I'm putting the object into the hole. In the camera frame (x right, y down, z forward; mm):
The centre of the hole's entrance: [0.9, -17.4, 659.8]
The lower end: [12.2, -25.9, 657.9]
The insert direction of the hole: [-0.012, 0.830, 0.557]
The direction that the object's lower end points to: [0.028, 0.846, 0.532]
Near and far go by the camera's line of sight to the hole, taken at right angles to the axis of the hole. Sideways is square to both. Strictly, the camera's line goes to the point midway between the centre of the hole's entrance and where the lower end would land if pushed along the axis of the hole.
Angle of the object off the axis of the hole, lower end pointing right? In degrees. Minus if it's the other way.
2
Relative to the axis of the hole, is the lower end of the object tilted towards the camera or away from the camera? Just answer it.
towards
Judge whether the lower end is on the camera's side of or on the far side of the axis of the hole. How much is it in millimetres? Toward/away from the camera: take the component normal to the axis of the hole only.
far side, 3.4 mm
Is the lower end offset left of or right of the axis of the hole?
right
